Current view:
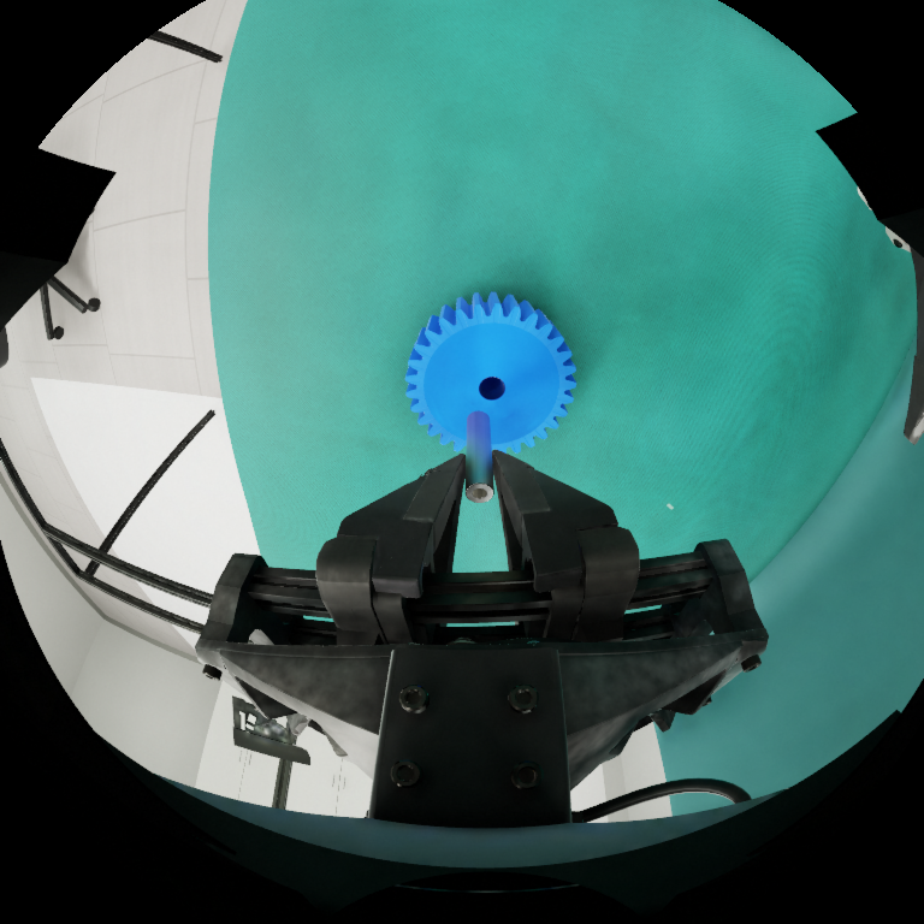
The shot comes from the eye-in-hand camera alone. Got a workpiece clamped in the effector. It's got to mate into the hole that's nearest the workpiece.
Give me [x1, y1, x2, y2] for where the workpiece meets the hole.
[440, 350, 580, 490]
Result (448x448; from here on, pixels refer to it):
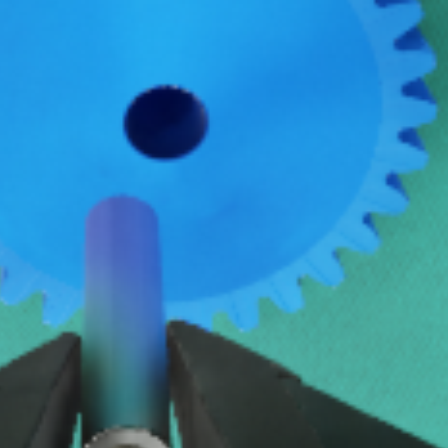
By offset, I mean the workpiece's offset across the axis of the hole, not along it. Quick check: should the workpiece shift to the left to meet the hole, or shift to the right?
It should shift to the right.
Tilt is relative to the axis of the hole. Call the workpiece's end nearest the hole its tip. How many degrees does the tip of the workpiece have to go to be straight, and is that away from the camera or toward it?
3.0°, away from the camera
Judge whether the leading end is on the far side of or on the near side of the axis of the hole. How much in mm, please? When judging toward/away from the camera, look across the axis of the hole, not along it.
Far side, 7.6 mm
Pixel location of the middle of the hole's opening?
(166, 123)
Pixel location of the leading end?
(121, 224)
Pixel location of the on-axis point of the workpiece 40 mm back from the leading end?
(125, 390)
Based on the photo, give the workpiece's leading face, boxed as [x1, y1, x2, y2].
[85, 193, 158, 254]
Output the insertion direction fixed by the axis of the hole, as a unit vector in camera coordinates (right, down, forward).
[0.01, -0.62, 0.79]
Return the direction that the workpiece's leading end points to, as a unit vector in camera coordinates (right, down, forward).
[0.02, -0.66, 0.75]
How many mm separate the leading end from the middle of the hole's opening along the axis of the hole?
19.9 mm
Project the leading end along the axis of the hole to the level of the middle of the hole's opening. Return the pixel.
(118, 166)
